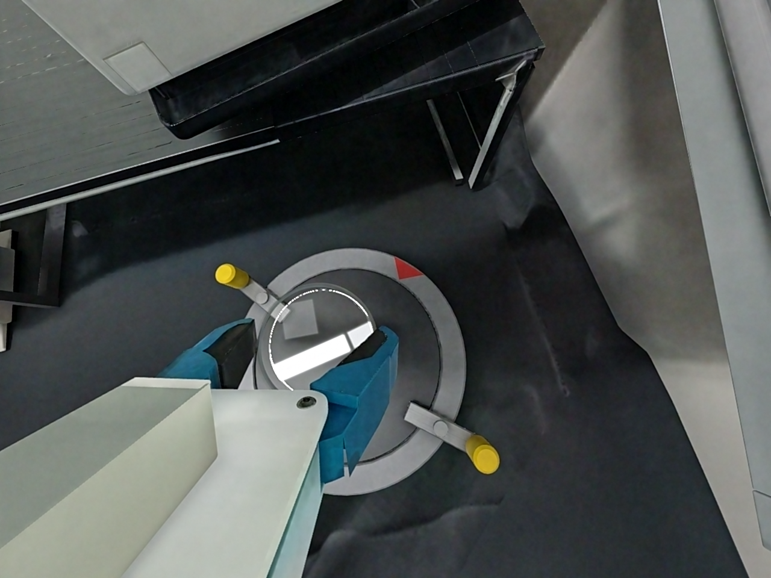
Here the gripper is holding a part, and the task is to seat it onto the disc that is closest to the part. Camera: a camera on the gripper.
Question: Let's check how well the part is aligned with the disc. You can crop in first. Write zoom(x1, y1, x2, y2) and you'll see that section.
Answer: zoom(170, 178, 570, 578)
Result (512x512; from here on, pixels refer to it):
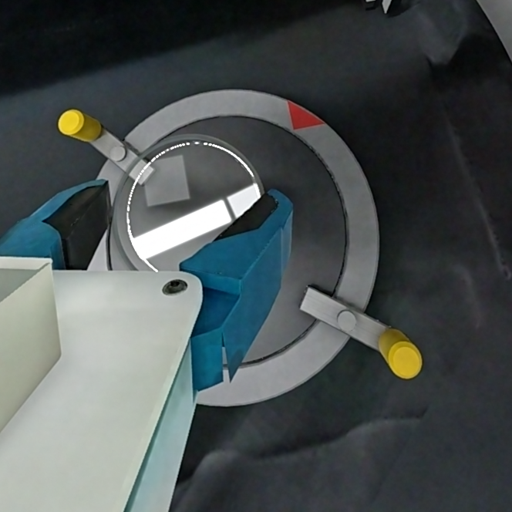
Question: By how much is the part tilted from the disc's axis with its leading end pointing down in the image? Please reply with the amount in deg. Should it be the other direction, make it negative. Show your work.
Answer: Leading end at x=193, y=210
10 mm back along its center line: x=187, y=211
If it were straight, that would be at x=188, y=210
The difference has a component of 1.5 px down in the image
At about 1.7 px/mm, that's 1.5 / 1.7 = 0.9 mm
Its back end leans asin(0.9 / 10) = 5° that way, so its leading end points up in the image
So: -5
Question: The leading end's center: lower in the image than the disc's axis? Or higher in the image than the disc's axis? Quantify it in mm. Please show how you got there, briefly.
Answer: Leading end at x=193, y=210, disc at x=225, y=229
Gap along the axis ≈ 27.7 mm
Pushed straight on, it lands at x=205, y=211
Its miss has a component of 18.2 px up in the image
Scale that way ≈ 1.44 px/mm
Offset = 18.2 / 1.44 = 12.6 mm
So: Higher, 12.6 mm
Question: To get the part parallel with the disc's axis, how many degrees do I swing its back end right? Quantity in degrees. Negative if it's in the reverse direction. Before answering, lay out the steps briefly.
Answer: Leading end at x=193, y=210
10 mm back along its center line: x=187, y=211
If it were straight, that would be at x=188, y=210
The difference has a component of 0.4 px left
At about 1.62 px/mm, that's 0.4 / 1.62 = 0.2 mm
Its back end leans asin(0.2 / 10) = 1° that way, so its leading end points right
So: 1
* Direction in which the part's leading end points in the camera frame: [0.08, 0.14, 0.99]
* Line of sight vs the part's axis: 20 degrees
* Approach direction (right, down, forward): [0.05, 0.23, 0.97]
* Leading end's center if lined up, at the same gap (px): x=216, y=231
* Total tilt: 5 degrees
